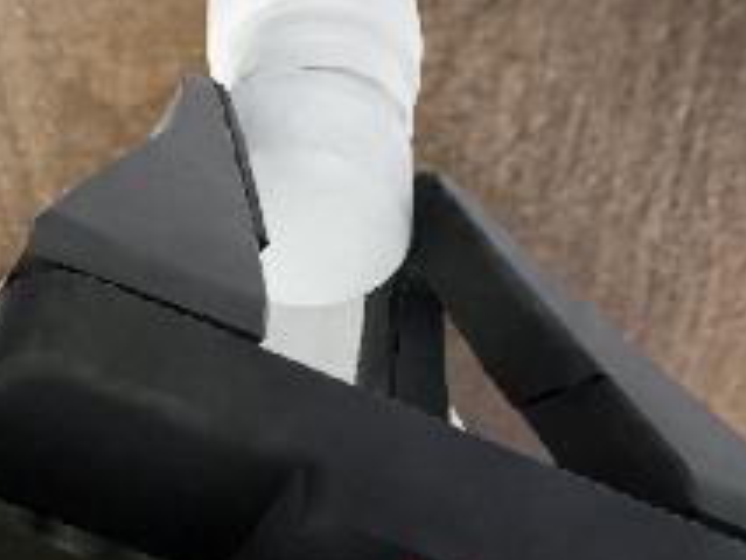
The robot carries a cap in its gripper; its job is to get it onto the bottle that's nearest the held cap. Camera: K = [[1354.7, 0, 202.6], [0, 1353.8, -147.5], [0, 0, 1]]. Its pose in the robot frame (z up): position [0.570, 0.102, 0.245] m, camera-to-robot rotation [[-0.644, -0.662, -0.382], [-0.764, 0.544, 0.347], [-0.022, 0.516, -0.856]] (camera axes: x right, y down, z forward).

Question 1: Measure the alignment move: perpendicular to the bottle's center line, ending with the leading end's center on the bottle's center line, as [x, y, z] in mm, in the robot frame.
[-1.9, -1.8, 0.0]
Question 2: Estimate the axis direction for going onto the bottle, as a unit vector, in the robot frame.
[0.00, 0.00, -1.00]
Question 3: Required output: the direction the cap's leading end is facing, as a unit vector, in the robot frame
[-0.06, -0.08, -1.00]
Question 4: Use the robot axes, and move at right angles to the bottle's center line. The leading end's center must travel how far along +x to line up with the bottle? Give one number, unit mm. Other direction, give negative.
-1.9
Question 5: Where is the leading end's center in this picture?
(303, 150)
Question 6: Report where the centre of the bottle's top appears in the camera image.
(320, 134)
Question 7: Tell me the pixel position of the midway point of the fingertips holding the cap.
(299, 164)
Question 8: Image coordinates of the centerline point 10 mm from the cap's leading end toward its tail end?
(299, 203)
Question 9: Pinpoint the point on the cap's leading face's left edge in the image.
(198, 148)
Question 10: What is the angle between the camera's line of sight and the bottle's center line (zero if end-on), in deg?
43
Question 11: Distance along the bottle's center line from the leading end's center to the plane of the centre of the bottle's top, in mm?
3.6 mm
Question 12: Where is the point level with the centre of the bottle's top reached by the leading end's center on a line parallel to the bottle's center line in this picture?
(302, 132)
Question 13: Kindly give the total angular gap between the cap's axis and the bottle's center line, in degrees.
5
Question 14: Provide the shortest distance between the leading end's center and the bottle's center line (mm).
2.6
